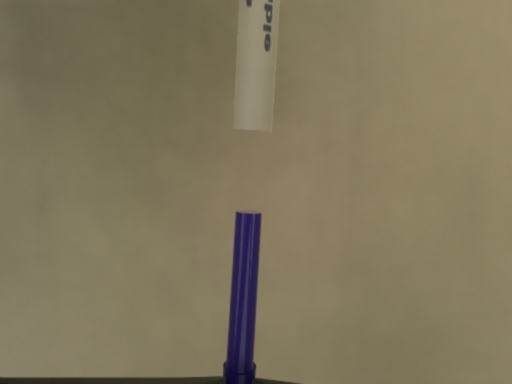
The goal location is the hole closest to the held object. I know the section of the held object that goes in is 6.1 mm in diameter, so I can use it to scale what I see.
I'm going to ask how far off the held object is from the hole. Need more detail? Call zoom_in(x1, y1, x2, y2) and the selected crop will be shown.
zoom_in(160, 60, 420, 320)
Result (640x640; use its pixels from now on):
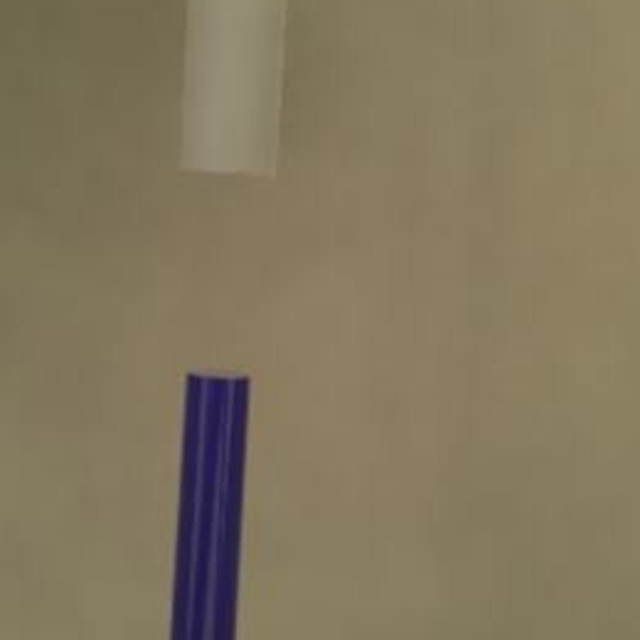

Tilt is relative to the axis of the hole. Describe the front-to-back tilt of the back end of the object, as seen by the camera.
Leaning toward the camera

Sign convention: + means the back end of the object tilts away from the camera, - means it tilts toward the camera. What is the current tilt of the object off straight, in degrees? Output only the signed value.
-5
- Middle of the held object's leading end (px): (218, 373)
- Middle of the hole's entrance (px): (227, 172)
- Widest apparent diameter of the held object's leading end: 64 px
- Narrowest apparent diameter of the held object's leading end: 8 px
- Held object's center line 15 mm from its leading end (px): (209, 531)
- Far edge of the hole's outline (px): (227, 172)
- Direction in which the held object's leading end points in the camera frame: [0.06, -1.00, -0.06]
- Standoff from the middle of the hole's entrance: 18.5 mm
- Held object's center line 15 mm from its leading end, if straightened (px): (210, 527)
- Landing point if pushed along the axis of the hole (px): (229, 172)
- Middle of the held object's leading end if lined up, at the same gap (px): (216, 381)
